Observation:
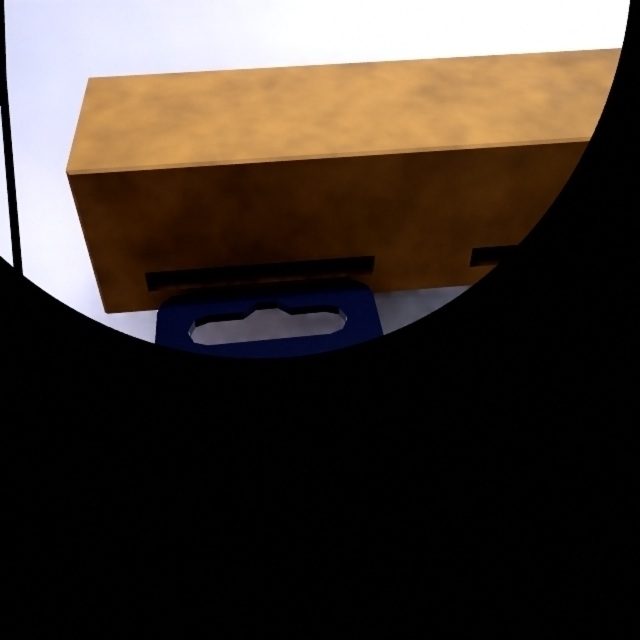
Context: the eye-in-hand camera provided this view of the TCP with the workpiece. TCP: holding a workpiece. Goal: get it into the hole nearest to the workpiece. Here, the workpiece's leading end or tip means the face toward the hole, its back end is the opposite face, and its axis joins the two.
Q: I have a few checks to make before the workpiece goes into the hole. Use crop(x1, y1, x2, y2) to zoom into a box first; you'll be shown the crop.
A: crop(90, 60, 480, 450)
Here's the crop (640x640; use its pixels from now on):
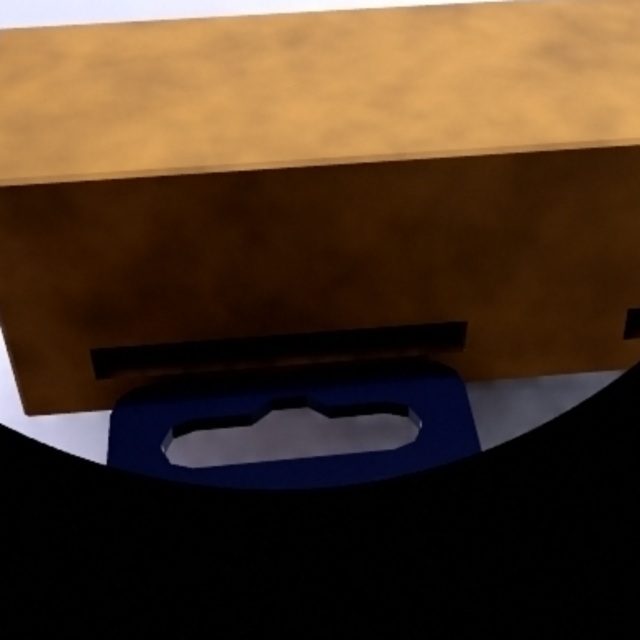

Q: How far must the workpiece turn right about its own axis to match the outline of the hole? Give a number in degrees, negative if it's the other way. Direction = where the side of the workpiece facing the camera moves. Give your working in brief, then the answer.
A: Across its leading end, its midline runs from (127, 391) to (443, 363)
Matched to the hole, that would run from (127, 389) to (443, 364)
So it's rolled about 1° left
Answer: 1

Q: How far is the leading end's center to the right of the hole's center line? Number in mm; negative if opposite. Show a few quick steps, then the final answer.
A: Leading end at (287, 377), hole at (281, 350)
Gap along the axis ≈ 0.9 mm
Pushed straight in, it lands at (286, 372)
Its miss has a component of 3.0 px right
Scale that way ≈ 8.46 px/mm
Offset = 3.0 / 8.46 = 0.4 mm
Answer: 0.4

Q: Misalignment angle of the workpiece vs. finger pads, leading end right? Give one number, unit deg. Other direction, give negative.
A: -1

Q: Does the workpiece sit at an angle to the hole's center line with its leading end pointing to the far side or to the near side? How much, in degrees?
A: Far side, 1°

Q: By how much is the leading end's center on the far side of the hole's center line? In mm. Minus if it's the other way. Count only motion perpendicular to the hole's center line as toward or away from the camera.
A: 3.5

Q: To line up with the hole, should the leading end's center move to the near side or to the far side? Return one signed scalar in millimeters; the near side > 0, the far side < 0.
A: 3.5

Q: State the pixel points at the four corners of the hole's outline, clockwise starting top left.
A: (89, 349), (467, 321), (465, 351), (96, 379)

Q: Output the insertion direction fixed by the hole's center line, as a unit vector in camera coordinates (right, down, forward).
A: [-0.11, -0.68, 0.72]

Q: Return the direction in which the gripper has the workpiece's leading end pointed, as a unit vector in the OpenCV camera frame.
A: [-0.11, -0.67, 0.73]

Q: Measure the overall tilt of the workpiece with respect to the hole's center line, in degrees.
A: 1°
